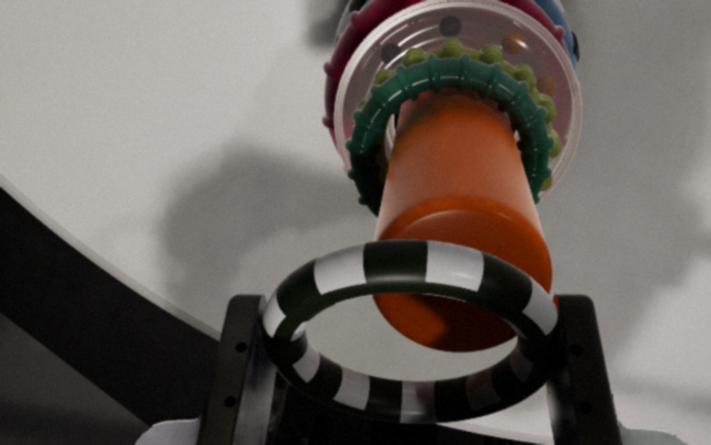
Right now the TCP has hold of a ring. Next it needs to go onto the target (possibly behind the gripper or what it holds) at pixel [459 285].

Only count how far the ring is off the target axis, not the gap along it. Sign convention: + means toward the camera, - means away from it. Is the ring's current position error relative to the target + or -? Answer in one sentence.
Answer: The error is -.
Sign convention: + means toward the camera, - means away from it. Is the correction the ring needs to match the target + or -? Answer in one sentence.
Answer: The correction is +.
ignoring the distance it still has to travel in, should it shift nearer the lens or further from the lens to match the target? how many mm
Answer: nearer the lens, 2.1 mm
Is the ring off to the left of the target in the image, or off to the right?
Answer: It's off to the left.
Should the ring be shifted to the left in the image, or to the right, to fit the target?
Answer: It should be shifted to the right.
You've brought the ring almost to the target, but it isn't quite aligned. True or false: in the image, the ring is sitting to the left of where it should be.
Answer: True
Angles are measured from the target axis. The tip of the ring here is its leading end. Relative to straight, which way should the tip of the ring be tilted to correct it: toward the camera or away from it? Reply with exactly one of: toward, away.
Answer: away
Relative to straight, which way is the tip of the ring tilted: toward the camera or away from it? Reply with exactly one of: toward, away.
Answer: toward
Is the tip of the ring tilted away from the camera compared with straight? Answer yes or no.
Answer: no
